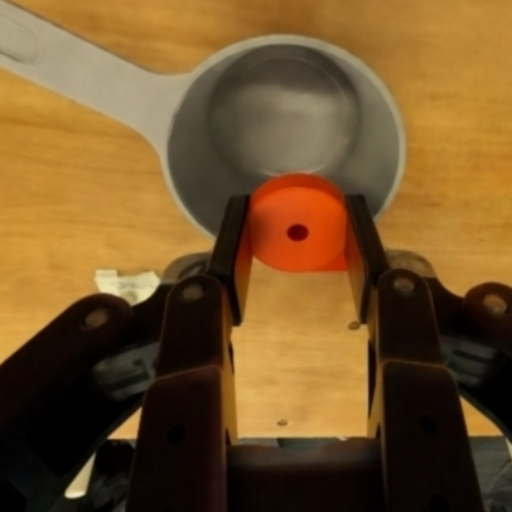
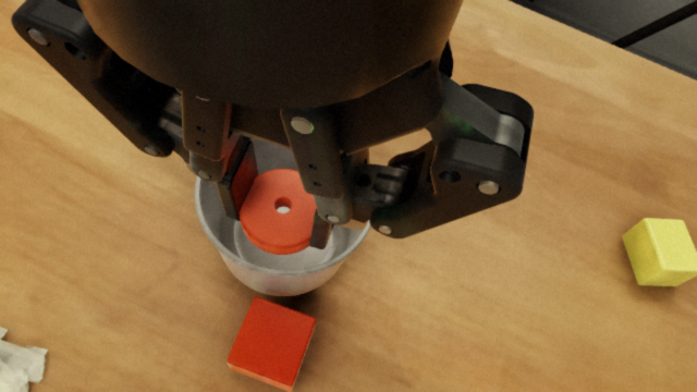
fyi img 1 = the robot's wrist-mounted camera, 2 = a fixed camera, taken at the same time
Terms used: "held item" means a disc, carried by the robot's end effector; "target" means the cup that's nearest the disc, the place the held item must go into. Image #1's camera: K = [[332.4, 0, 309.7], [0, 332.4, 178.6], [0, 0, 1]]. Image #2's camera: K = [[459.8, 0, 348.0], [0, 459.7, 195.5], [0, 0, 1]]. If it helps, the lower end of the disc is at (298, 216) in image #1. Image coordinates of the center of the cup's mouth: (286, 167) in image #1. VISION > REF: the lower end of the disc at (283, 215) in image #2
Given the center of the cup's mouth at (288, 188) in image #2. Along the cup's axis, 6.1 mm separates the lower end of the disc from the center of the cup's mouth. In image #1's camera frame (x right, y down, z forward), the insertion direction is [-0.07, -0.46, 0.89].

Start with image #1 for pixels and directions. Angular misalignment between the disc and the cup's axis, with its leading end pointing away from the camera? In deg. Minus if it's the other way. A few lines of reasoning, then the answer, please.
Leading end at (298, 216)
10 mm back along its center line: (298, 234)
If it were straight, that would be at (299, 232)
The difference has a component of 1.6 px away from the camera
At about 2.41 px/mm, that's 1.6 / 2.41 = 0.7 mm
Its back end leans asin(0.7 / 10) = 4° that way, so its leading end points towards the camera
So: -4

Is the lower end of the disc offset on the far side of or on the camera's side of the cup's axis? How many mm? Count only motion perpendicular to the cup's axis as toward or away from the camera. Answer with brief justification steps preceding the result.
Image #1: leading end at (298, 216), cup at (286, 167)
Image #2: leading end at (283, 215), cup at (288, 188)
Let g be the gap along the axis, d the offset away from image #1's camera, and s the offset to the right in image #1
s ≈ 3.4 mm
In image #1 it looks 18.0 mm out along the axis: 0.42 g + 0.91 d - 0.03 s = 18.0
In image #2 it looks -12.3 mm out along the axis: 0.49 g - 0.84 d - 0.24 s = -12.3
Solving: g = 6.0 mm, d = 17.1 mm
So: far side, 17.1 mm

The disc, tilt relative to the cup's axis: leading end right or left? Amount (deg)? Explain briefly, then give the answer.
Leading end at (298, 216)
10 mm back along its center line: (298, 234)
If it were straight, that would be at (299, 232)
The difference has a component of 0.8 px left
At about 2.97 px/mm, that's 0.8 / 2.97 = 0.3 mm
Its back end leans asin(0.3 / 10) = 2° that way, so its leading end points right
So: right, 2°

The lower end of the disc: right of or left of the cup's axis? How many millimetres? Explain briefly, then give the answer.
Leading end at (298, 216), cup at (286, 167)
Gap along the axis ≈ 6.1 mm
Pushed straight in, it lands at (297, 207)
Its miss has a component of 9.4 px right
Scale that way ≈ 2.72 px/mm
Offset = 9.4 / 2.72 = 3.5 mm
So: right, 3.5 mm
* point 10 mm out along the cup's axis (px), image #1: (286, 180)
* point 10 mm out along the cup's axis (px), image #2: (289, 177)
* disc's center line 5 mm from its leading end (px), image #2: (283, 211)
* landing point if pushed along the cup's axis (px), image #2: (283, 221)

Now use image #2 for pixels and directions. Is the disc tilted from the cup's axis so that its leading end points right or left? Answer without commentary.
right
